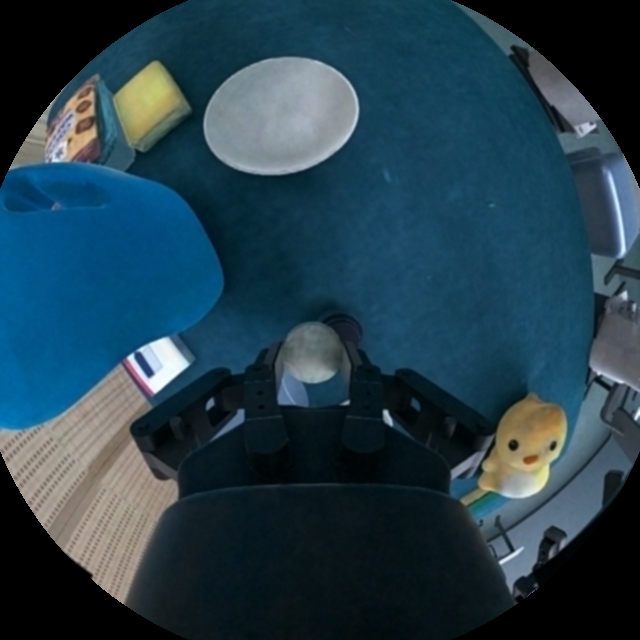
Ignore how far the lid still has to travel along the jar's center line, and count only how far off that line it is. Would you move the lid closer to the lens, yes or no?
No

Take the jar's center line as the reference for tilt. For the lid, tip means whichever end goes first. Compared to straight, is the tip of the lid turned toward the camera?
No

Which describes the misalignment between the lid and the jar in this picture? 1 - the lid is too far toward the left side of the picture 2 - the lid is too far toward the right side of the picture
1
